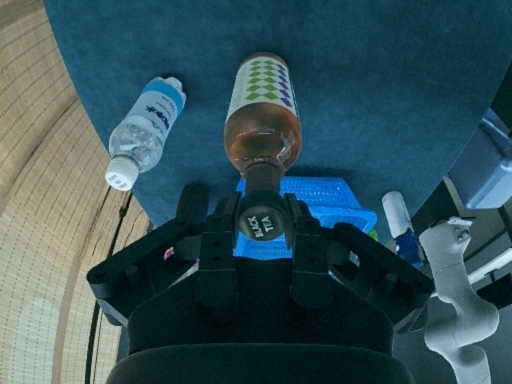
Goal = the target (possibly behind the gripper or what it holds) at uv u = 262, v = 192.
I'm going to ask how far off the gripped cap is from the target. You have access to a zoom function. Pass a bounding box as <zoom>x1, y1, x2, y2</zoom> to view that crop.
<zoom>210, 170, 310, 270</zoom>
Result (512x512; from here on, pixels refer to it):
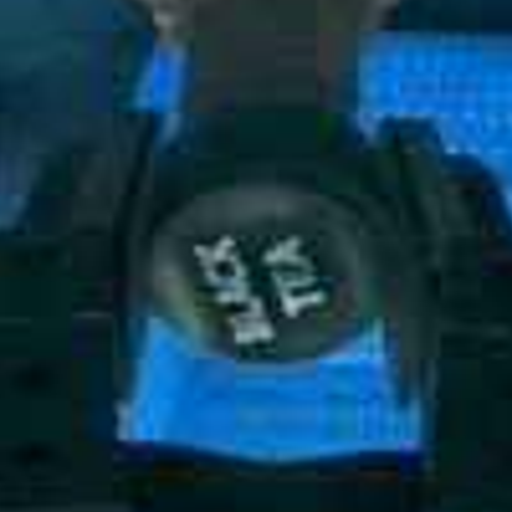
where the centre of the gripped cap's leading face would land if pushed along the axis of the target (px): (271, 115)
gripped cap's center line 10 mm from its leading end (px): (269, 248)
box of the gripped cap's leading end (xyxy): [149, 94, 389, 290]

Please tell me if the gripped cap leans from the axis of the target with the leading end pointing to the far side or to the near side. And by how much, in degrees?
21° to the far side

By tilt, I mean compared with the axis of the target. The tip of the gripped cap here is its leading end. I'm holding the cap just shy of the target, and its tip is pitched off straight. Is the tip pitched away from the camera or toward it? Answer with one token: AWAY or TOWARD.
AWAY
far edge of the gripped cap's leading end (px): (268, 290)
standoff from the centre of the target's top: 12.9 mm
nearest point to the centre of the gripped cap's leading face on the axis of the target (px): (265, 197)
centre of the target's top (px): (266, 114)
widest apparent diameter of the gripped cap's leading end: 241 px
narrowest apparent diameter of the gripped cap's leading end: 195 px
